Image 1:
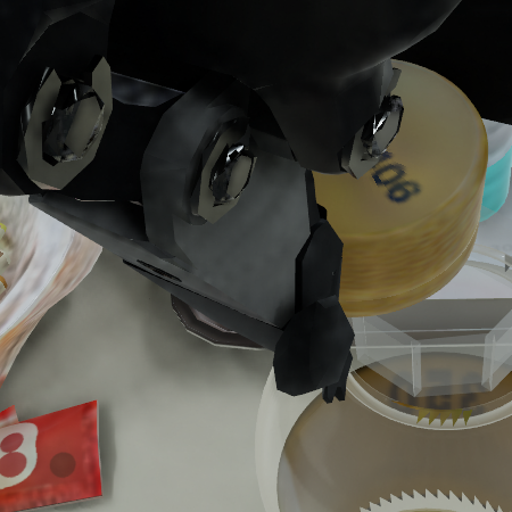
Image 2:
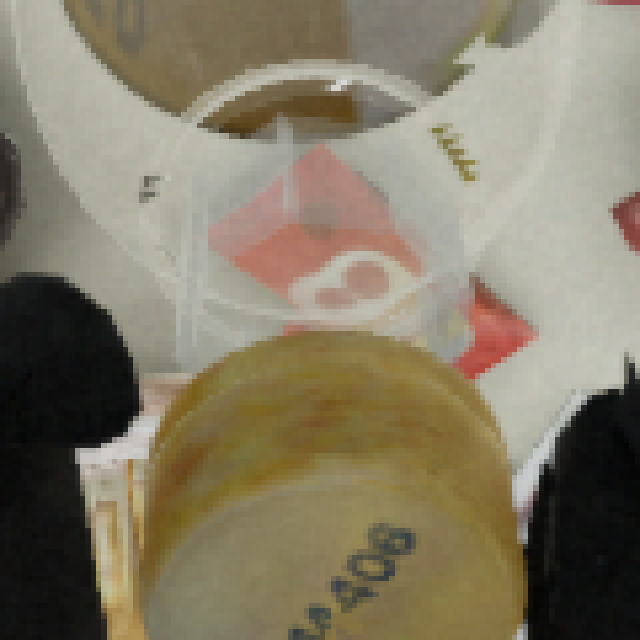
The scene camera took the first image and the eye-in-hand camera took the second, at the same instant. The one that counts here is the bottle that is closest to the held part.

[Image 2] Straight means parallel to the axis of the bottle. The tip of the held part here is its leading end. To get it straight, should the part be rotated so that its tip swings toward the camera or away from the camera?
Toward the camera
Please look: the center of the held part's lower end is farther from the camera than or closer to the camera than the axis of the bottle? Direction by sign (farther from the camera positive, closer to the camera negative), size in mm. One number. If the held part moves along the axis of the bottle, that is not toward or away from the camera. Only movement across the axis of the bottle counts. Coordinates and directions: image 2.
+11.7
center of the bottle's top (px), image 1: (441, 271)
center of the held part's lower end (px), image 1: (353, 223)
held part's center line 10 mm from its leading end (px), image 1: (353, 178)
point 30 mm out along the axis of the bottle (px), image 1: (445, 118)
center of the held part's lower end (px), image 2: (327, 475)
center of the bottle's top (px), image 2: (323, 330)
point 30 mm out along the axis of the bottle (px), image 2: (338, 615)
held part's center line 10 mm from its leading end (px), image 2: (331, 558)
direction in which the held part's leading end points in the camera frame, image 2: [0.02, -0.56, 0.83]
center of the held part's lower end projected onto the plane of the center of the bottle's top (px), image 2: (325, 442)
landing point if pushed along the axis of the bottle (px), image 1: (355, 240)
